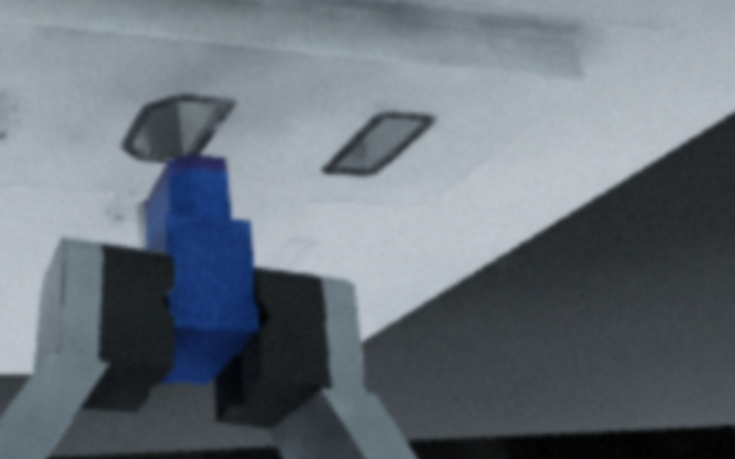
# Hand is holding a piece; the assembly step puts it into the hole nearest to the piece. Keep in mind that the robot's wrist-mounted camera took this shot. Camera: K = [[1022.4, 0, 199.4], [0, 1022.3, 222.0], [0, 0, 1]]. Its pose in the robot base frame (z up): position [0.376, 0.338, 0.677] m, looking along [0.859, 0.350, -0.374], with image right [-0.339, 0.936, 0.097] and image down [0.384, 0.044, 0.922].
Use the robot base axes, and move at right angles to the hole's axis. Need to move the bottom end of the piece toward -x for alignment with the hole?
no
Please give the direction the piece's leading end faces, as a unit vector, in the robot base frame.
[0.09, 0.05, -0.99]
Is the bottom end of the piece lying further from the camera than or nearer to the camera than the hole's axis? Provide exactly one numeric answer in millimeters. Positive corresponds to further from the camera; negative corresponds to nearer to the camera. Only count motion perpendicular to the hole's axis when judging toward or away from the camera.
-7.2
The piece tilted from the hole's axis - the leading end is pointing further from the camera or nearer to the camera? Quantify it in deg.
6° further
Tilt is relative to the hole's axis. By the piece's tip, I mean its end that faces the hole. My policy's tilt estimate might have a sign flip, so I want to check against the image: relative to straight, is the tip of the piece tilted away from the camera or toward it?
The tip is tilted away from the camera.
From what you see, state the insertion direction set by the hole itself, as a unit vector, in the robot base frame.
[0.00, 0.00, -1.00]
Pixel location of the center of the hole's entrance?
[173, 130]
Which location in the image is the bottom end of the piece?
[181, 184]
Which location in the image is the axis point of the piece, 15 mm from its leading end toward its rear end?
[189, 276]
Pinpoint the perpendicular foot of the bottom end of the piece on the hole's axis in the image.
[180, 203]
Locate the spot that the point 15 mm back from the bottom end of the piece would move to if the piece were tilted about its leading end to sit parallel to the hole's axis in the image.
[190, 279]
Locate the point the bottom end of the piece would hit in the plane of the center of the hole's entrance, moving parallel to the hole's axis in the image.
[173, 108]
